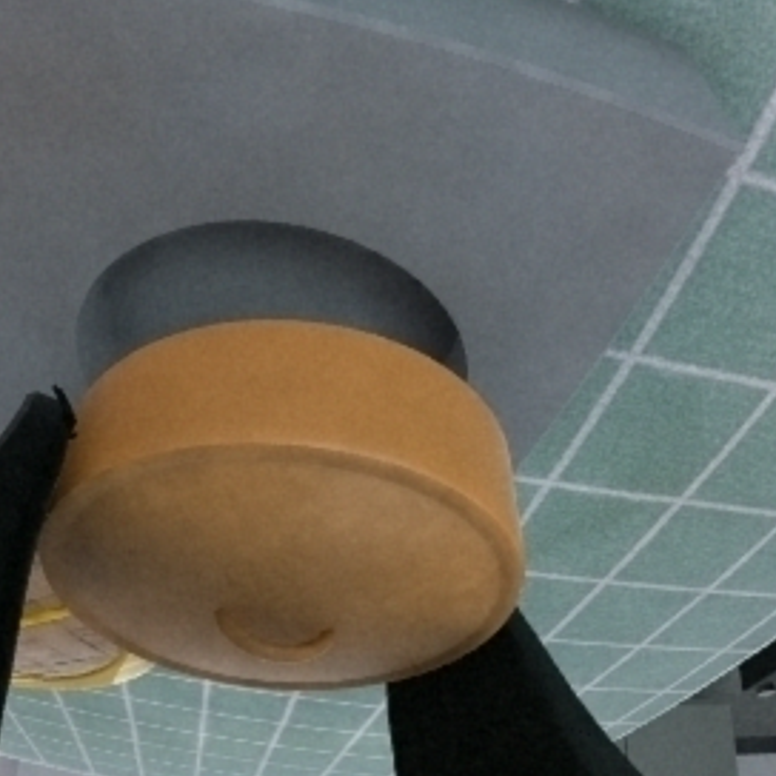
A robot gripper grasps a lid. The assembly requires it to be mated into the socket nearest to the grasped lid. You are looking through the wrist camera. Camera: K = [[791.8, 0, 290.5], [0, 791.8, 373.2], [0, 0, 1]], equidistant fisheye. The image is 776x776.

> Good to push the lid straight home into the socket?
No. Tilt the lid's tail end 2 degrees left and 4 degrees farther from the camera, pivoting on its leading end. Move the lid 5 mm left and 3 mm farther from the camera. Then guide it straight in.
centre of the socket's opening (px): x=267, y=378
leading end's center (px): x=286, y=487
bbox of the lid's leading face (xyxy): [68, 318, 509, 595]
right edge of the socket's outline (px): x=460, y=407
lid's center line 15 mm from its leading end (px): x=279, y=580
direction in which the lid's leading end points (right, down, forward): [0.06, -0.70, 0.71]
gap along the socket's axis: 21 mm
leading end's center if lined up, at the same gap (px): x=248, y=492
